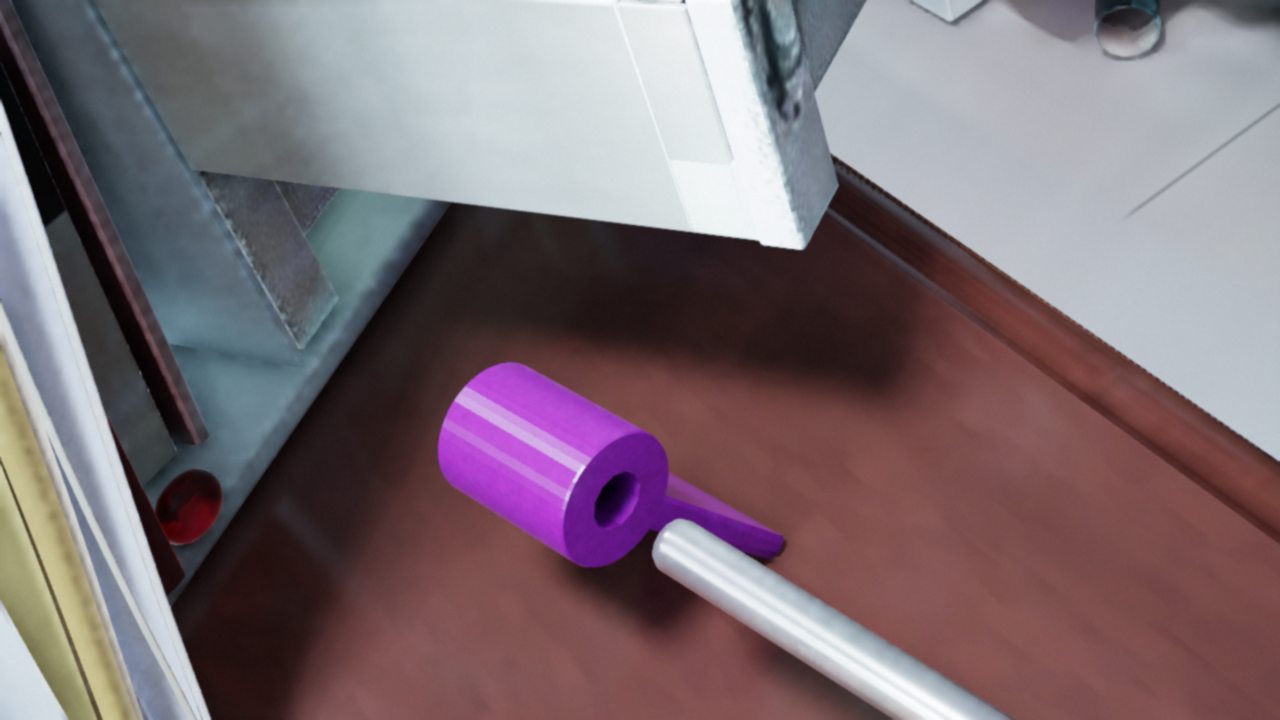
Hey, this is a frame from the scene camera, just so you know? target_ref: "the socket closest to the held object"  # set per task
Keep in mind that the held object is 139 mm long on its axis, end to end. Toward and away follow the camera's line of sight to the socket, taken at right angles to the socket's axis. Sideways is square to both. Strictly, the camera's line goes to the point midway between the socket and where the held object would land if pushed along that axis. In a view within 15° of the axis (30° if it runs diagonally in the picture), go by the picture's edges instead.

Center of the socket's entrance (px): (617, 500)
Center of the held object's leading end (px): (664, 538)
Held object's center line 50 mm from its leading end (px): (903, 687)
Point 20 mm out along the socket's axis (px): (699, 549)
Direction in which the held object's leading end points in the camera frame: [-0.74, -0.42, 0.52]
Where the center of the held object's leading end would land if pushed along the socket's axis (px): (609, 506)
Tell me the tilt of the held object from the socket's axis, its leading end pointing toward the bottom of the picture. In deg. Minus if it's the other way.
-1
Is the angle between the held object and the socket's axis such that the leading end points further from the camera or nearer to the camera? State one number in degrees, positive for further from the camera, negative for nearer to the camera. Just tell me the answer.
-7
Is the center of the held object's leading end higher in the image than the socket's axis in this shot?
No
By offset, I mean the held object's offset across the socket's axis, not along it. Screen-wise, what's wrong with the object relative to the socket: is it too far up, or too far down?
It's too far down on the screen.
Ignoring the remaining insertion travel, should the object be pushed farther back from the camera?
Yes.
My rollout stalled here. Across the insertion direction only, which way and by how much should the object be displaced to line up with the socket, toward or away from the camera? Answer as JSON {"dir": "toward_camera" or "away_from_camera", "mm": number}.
{"dir": "away_from_camera", "mm": 1.2}
